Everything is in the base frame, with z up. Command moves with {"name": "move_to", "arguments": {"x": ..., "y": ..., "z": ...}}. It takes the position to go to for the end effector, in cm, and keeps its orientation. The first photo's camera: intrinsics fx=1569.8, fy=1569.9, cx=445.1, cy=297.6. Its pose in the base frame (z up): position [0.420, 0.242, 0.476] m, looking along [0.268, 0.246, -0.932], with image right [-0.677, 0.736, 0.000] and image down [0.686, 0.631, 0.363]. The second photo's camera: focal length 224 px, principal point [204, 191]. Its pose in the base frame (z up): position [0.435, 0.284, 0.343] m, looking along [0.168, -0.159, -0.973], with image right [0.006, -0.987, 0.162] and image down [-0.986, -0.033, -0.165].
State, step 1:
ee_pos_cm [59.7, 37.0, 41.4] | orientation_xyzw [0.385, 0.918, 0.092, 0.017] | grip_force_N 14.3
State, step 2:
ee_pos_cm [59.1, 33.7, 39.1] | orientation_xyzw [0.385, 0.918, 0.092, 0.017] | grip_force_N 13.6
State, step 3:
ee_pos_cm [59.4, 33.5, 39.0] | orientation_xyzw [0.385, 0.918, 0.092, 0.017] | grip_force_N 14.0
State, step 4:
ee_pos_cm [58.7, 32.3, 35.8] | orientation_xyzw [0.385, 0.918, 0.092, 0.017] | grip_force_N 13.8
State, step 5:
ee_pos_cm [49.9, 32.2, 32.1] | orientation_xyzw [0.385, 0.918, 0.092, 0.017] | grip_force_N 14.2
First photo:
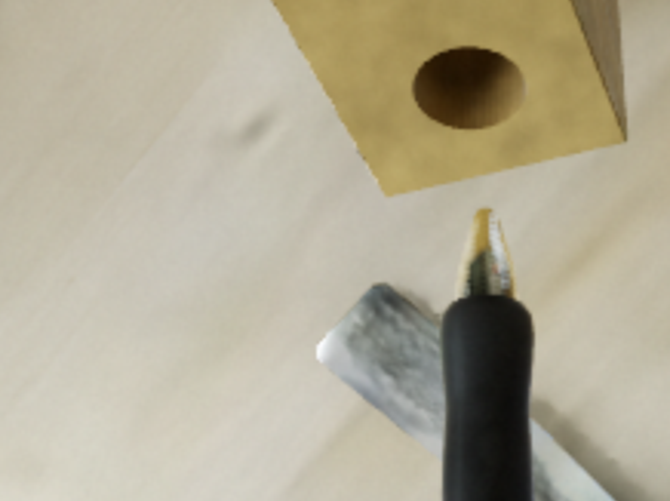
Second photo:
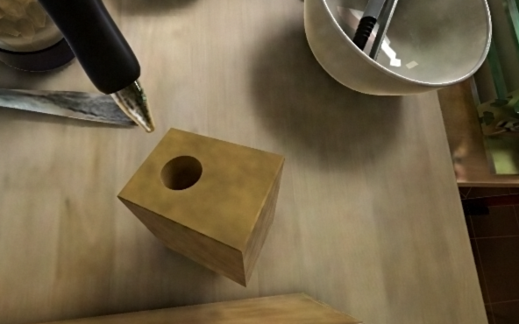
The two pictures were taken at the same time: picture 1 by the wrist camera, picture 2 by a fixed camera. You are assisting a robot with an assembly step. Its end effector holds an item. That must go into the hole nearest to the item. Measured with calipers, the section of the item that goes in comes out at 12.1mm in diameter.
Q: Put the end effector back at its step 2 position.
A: {"name": "move_to", "arguments": {"x": 59.1, "y": 33.7, "z": 39.1}}
